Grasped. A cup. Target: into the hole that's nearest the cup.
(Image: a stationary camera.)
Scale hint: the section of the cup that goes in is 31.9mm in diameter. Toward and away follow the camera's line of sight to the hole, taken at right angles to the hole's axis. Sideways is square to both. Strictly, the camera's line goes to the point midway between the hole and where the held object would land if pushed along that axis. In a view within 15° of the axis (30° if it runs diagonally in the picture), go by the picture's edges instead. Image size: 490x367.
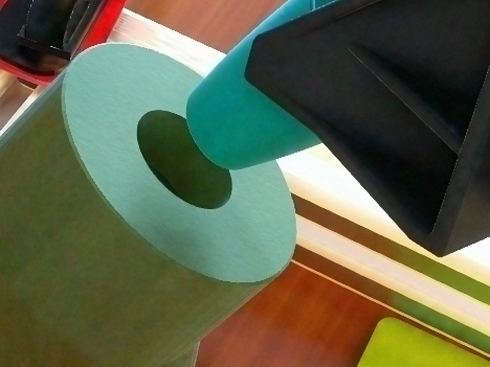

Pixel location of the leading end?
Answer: (218,129)

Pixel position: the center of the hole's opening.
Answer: (185,158)

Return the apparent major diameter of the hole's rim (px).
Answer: 121 px

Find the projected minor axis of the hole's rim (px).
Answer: 65 px

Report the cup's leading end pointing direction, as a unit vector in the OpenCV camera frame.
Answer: [-0.68, 0.42, 0.60]

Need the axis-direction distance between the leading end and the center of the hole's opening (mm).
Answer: 13.7 mm

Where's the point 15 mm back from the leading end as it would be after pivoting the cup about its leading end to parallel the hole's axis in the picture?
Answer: (254,95)

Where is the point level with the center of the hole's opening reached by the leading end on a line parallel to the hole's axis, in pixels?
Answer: (186,158)

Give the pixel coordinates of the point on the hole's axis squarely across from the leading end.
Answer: (216,129)

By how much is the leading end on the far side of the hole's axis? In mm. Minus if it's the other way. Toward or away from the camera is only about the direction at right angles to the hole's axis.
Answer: 0.5

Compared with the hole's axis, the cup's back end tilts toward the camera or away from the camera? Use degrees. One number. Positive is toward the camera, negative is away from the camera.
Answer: 6.4

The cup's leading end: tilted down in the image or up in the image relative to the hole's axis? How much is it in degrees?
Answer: up, 9.2°

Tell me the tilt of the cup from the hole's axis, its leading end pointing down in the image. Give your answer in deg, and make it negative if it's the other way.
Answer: -9.2
